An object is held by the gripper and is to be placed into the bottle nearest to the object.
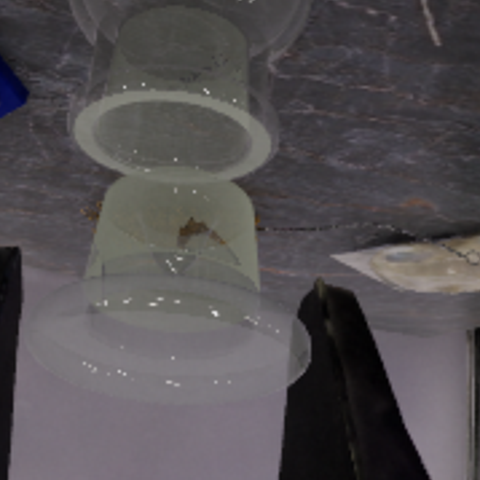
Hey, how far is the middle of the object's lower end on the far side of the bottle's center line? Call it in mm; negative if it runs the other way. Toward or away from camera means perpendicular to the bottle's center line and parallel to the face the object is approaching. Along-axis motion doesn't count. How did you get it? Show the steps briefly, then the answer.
Leading end at (178, 212), bottle at (171, 142)
Gap along the axis ≈ 12.9 mm
Pushed straight in, it lands at (185, 135)
Its miss has a component of 8.4 px closer to the camera
Scale that way ≈ 2.93 px/mm
Offset = 8.4 / 2.93 = 2.9 mm
Answer: -2.9
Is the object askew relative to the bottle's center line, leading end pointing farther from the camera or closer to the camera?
farther
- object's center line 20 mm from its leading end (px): (167, 337)
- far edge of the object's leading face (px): (173, 250)
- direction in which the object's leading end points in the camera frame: [0.06, -0.86, 0.50]
